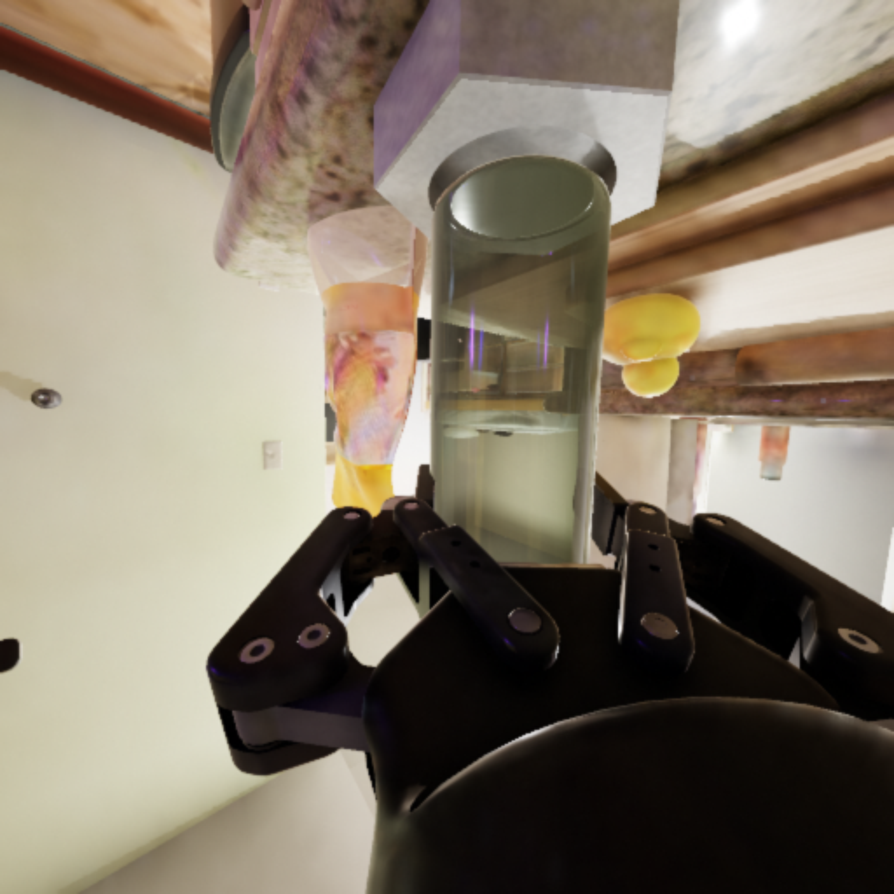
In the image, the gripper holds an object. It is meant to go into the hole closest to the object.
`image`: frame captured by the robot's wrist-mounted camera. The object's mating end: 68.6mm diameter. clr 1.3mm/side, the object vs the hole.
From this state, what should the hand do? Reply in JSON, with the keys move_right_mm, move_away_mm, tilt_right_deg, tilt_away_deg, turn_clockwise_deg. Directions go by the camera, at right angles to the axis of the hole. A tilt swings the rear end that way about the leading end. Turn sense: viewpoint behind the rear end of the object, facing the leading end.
{"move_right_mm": -0.2, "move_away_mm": 0.0, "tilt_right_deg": 0, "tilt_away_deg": -1, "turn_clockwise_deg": 0}
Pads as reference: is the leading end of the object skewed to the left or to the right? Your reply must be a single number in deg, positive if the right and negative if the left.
-0.5
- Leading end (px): (517, 205)
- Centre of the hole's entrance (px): (517, 198)
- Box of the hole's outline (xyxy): [428, 126, 617, 241]
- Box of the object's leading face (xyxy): [441, 150, 602, 241]
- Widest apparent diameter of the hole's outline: 190 px
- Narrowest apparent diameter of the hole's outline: 113 px
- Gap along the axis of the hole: 2.7 mm
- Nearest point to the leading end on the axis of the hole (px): (517, 205)
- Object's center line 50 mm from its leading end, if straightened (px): (512, 334)
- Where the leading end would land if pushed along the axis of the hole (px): (518, 198)
